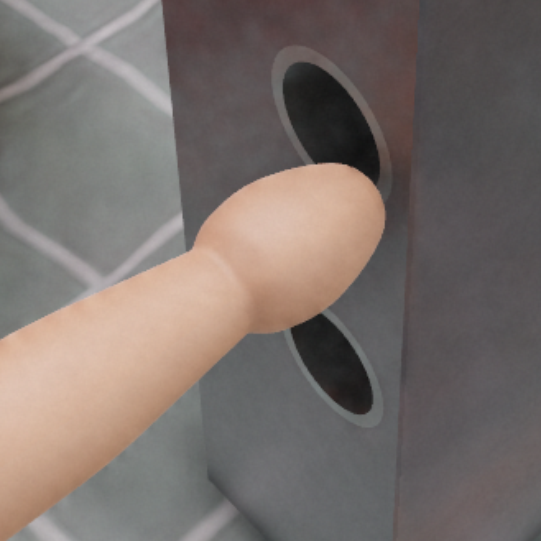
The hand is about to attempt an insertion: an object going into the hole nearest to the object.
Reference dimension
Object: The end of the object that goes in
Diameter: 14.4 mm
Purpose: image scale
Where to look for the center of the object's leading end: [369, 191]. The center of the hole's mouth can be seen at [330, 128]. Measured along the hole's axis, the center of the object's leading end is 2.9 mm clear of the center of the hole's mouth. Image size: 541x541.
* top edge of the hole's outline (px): [290, 65]
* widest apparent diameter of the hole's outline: 149 px
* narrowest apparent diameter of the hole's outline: 68 px
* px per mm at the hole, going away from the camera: 4.3
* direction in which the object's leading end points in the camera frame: [0.67, -0.46, 0.58]
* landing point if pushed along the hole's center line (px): [390, 177]
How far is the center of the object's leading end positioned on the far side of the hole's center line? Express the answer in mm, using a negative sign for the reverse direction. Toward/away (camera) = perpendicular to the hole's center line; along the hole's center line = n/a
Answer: -5.7
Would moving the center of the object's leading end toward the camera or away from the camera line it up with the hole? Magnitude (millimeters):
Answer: away, 5.7 mm
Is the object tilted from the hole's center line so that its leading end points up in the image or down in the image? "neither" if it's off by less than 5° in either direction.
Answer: neither
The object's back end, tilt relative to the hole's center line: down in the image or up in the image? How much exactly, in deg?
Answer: down, 1°
